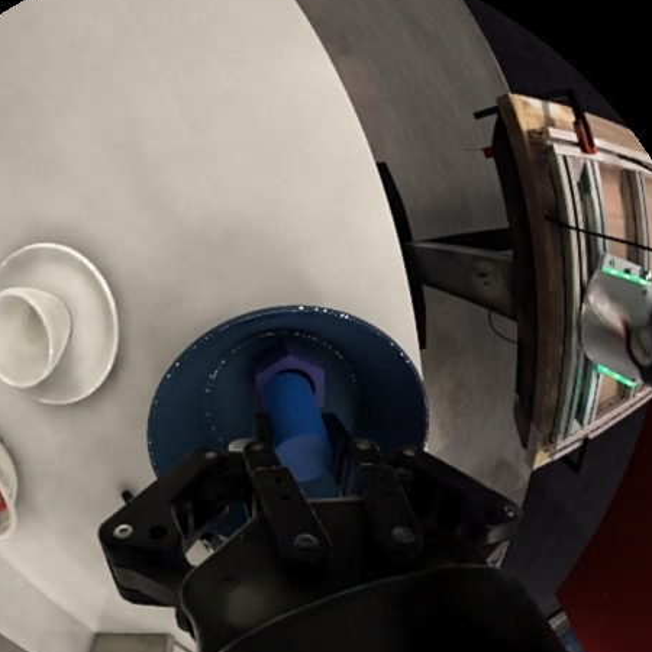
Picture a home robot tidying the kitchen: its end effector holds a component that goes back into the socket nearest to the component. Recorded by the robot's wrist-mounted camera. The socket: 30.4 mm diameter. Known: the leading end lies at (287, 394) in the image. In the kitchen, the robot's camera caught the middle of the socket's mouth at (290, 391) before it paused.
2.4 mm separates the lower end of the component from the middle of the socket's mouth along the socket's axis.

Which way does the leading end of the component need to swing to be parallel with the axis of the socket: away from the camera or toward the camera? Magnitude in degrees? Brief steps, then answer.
Leading end at (287, 394)
50 mm back along its center line: (298, 447)
If it were straight, that would be at (299, 440)
The difference has a component of 6.6 px away from the camera
At about 1.69 px/mm, that's 6.6 / 1.69 = 3.9 mm
Its back end leans asin(3.9 / 50) = 4° that way, so its leading end points toward the camera
Answer: 4° away
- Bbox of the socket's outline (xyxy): [266, 368, 315, 413]
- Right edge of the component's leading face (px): (310, 387)
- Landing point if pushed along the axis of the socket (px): (286, 392)
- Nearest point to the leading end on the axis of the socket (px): (291, 393)
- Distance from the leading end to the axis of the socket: 2.5 mm
